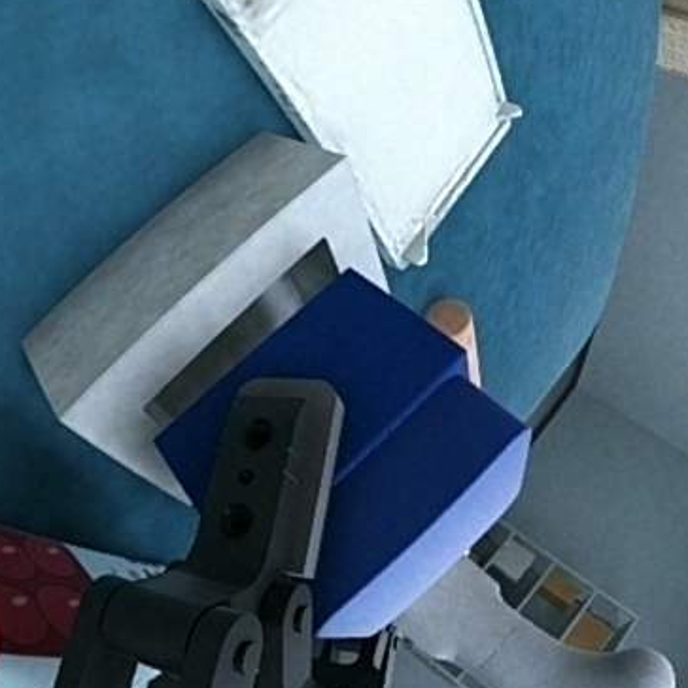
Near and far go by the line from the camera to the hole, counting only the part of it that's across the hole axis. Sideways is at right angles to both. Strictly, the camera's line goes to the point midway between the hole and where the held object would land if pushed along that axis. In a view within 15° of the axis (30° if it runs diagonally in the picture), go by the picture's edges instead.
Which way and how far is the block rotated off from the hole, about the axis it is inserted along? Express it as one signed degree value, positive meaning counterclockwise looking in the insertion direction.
+2°
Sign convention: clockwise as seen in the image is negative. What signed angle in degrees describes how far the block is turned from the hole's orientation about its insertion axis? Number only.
2
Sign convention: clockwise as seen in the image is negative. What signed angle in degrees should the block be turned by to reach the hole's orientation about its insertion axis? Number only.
-2
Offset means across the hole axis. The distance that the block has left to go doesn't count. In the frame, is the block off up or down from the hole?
down
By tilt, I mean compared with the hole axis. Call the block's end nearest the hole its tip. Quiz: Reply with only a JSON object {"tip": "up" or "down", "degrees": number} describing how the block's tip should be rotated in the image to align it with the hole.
{"tip": "down", "degrees": 5}
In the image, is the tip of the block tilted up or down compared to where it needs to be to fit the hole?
up
